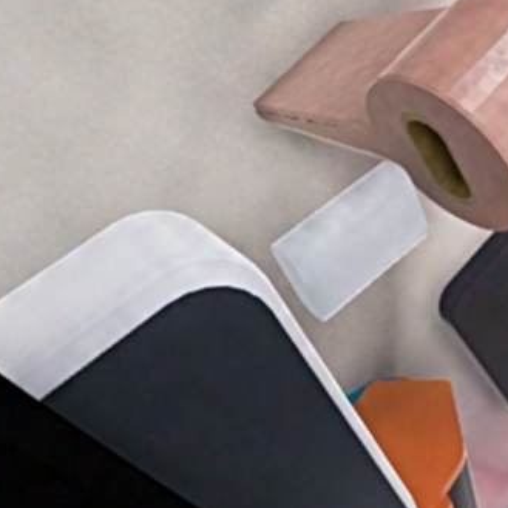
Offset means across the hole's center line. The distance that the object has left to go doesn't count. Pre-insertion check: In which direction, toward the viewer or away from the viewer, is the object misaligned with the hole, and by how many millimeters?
Away from the viewer, 7.7 mm

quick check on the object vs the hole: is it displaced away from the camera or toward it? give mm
away from the camera, 7.7 mm

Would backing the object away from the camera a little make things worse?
Yes

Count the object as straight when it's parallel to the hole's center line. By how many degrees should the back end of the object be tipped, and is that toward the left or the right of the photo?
7°, toward the right.

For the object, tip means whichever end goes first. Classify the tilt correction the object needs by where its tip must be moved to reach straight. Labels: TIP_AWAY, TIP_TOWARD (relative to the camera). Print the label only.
TIP_TOWARD

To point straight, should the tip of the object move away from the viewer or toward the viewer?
toward

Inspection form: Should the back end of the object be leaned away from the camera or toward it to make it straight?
The back end should be leaned 8° away from the camera.
